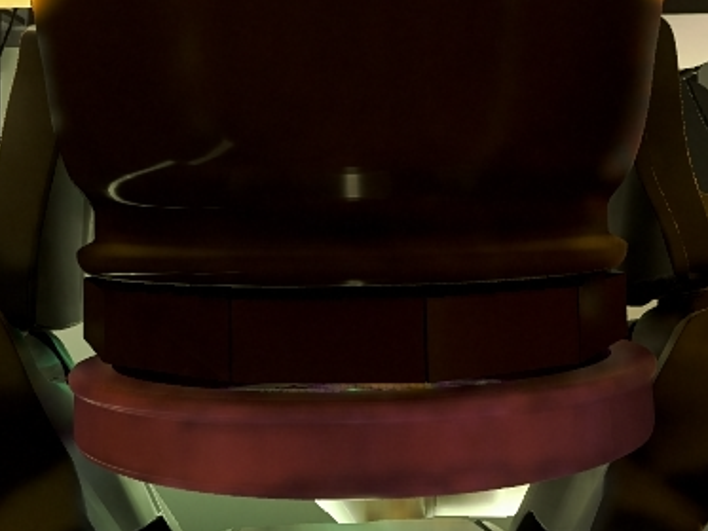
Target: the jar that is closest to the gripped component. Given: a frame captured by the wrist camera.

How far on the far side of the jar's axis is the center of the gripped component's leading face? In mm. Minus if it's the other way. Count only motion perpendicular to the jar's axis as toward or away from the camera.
3.5
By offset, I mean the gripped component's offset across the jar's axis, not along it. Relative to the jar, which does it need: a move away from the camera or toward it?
toward
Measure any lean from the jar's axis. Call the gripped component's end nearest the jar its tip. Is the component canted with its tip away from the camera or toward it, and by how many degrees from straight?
Tip away from the camera, 3.8°
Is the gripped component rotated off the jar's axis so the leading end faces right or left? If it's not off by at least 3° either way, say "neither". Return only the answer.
neither
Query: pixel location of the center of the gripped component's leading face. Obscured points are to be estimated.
(360, 349)
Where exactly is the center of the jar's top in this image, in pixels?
(352, 325)
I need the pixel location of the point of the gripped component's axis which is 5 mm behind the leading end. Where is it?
(361, 391)
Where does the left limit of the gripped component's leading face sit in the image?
(85, 357)
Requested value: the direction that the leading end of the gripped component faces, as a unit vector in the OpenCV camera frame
[-0.03, -0.99, 0.14]
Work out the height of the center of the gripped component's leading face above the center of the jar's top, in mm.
3.4 mm
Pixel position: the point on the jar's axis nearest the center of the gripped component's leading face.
(352, 355)
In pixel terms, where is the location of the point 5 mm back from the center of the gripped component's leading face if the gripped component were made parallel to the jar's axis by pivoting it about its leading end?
(360, 391)
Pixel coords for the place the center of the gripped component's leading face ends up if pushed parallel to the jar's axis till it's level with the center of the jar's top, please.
(359, 320)
